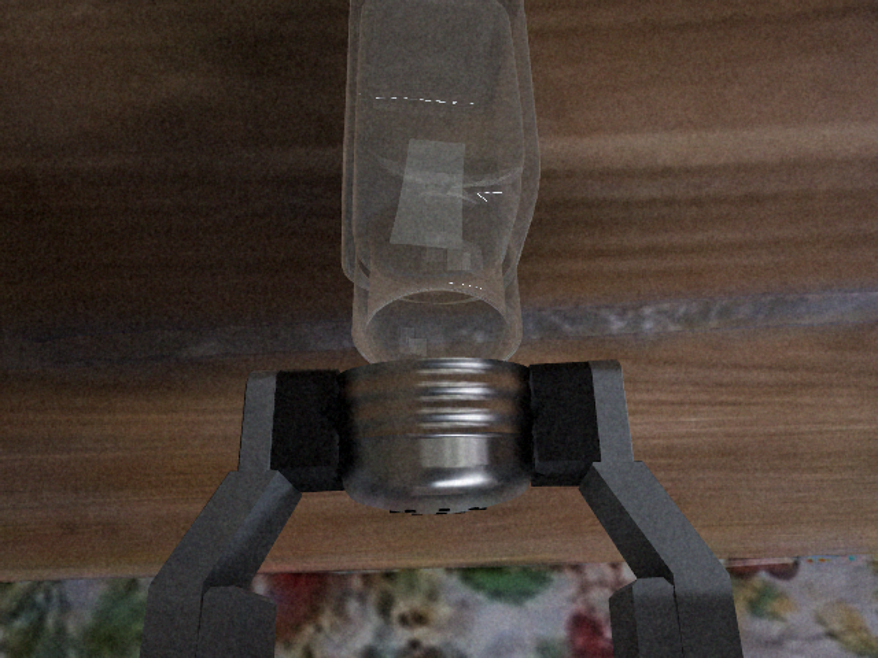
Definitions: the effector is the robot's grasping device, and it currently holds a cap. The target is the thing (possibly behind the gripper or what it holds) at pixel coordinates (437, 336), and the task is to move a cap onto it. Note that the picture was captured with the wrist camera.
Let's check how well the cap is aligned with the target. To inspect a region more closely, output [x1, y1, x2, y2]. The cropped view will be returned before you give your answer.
[200, 170, 580, 550]
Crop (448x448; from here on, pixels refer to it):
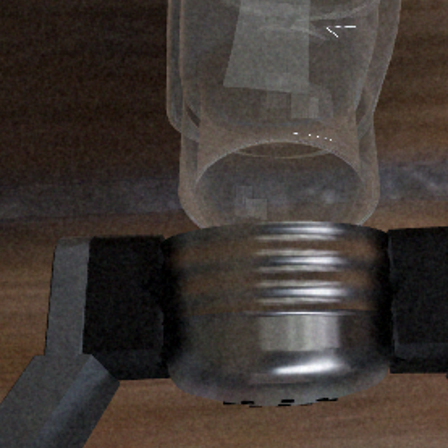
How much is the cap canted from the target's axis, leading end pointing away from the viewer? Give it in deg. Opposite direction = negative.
-23
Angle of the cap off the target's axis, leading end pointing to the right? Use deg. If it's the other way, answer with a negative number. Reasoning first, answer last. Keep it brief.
Leading end at x=275, y=244
20 mm back along its center line: x=280, y=387
If it were straight, that would be at x=277, y=373
The difference has a component of 2.1 px to the right
At about 7.48 px/mm, that's 2.1 / 7.48 = 0.3 mm
Its rear end leans asin(0.3 / 20) = 1° that way, so its leading end points to the left
Answer: -1
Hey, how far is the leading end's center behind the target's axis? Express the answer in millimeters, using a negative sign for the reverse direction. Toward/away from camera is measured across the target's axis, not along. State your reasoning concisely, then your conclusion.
Leading end at x=275, y=244, target at x=279, y=196
Gap along the axis ≈ 8.7 mm
Pushed straight on, it lands at x=274, y=195
Its miss has a component of 1.3 px toward the viewer
Scale that way ≈ 3.99 px/mm
Offset = 1.3 / 3.99 = 0.3 mm
Answer: -0.3
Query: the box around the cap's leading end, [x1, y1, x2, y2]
[160, 221, 389, 262]
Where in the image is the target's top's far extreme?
x=280, y=252
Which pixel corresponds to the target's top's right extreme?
x=381, y=194
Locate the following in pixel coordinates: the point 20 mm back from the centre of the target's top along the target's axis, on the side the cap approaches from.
x=282, y=315
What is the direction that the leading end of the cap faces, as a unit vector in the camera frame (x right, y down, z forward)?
[-0.04, -0.97, 0.24]
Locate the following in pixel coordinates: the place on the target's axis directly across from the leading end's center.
x=280, y=245
